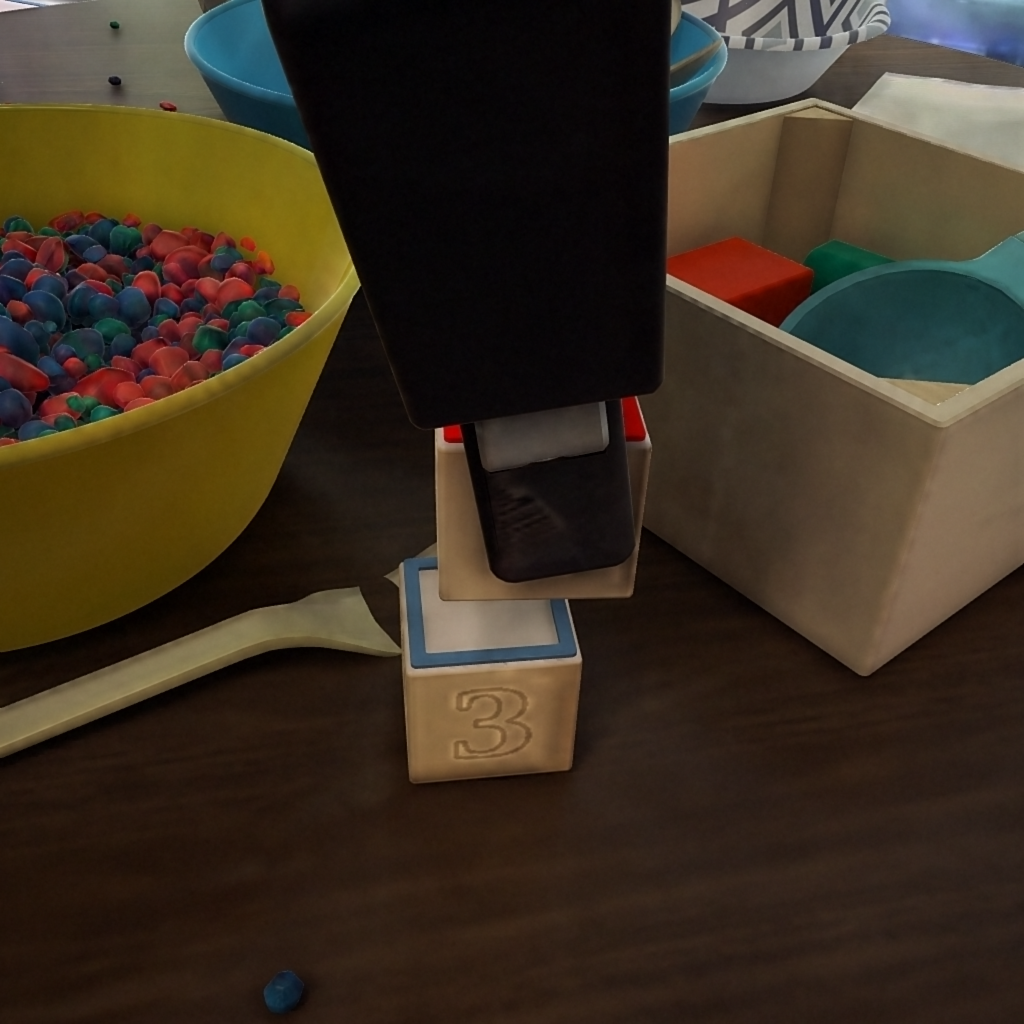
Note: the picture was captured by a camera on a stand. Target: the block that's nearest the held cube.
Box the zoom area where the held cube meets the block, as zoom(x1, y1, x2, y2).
zoom(370, 470, 770, 870)
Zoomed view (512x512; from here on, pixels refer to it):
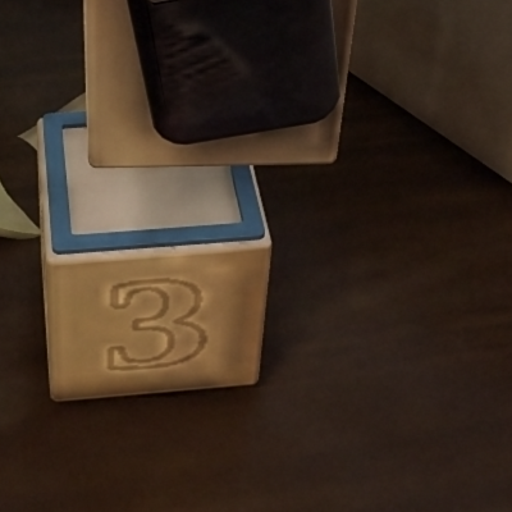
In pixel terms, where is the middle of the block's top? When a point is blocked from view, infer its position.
[149, 170]
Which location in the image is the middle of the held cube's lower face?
[202, 91]
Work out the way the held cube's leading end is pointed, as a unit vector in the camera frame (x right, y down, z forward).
[-0.03, 0.80, 0.60]
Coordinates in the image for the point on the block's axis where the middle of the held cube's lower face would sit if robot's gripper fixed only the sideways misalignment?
[151, 68]
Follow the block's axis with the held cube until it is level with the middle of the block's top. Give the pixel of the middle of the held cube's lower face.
[198, 194]
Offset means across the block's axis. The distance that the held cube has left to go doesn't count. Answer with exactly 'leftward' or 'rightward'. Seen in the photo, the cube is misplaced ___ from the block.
rightward
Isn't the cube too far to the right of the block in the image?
Yes
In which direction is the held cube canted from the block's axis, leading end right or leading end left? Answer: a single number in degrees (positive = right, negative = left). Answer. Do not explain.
0
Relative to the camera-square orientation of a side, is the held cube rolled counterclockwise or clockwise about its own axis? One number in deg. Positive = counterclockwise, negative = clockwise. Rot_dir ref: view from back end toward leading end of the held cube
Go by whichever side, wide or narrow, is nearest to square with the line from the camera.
7
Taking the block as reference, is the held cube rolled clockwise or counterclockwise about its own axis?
Clockwise
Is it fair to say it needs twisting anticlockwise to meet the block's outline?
Yes
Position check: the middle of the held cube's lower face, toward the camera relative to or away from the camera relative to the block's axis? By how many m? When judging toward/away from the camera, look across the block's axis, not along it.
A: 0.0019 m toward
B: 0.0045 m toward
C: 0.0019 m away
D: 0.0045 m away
B
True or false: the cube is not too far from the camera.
True
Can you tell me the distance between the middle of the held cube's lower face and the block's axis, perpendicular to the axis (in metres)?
0.0082 m
